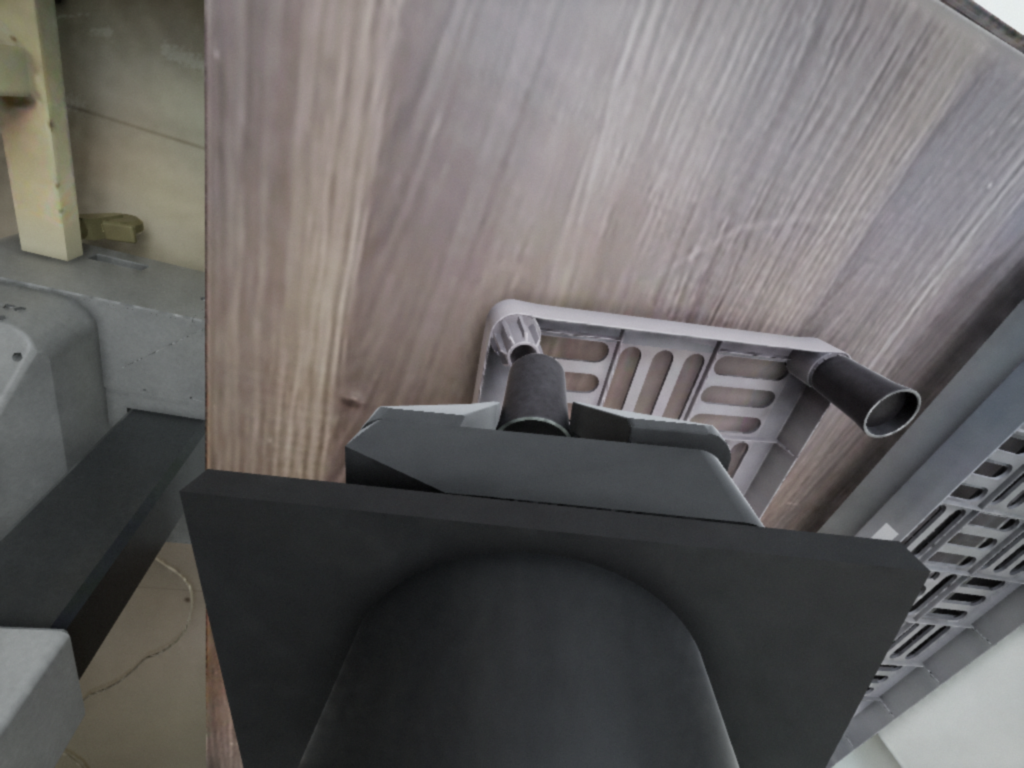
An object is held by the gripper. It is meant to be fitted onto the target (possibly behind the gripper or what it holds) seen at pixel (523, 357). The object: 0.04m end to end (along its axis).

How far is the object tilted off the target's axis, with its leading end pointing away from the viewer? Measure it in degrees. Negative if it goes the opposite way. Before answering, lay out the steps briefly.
Leading end at (537, 374)
30 mm back along its center line: (533, 426)
If it were straight, that would be at (553, 416)
The difference has a component of 4.7 px away from the viewer
At about 2.27 px/mm, that's 4.7 / 2.27 = 2.1 mm
Its tail end leans asin(2.1 / 30) = 4° that way, so its leading end points toward the viewer
So: -4
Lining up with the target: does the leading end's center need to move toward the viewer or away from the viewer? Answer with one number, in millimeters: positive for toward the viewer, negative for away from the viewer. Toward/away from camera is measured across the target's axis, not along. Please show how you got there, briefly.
Leading end at (537, 374), target at (523, 357)
Gap along the axis ≈ 10.9 mm
Pushed straight on, it lands at (532, 361)
Its miss has a component of 7.0 px away from the viewer
Scale that way ≈ 2.05 px/mm
Offset = 7.0 / 2.05 = 3.4 mm
So: 3.4
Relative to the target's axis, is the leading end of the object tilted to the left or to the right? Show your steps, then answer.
Leading end at (537, 374)
30 mm back along its center line: (533, 426)
If it were straight, that would be at (553, 416)
The difference has a component of 21.9 px to the left
At about 2.84 px/mm, that's 21.9 / 2.84 = 7.7 mm
Its tail end leans asin(7.7 / 30) = 15° that way, so its leading end points to the right
So: right
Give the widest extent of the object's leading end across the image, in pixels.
56
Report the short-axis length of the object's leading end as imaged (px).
44
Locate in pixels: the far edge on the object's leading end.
(545, 394)
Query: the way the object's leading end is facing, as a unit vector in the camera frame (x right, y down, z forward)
[0.08, -0.63, 0.77]
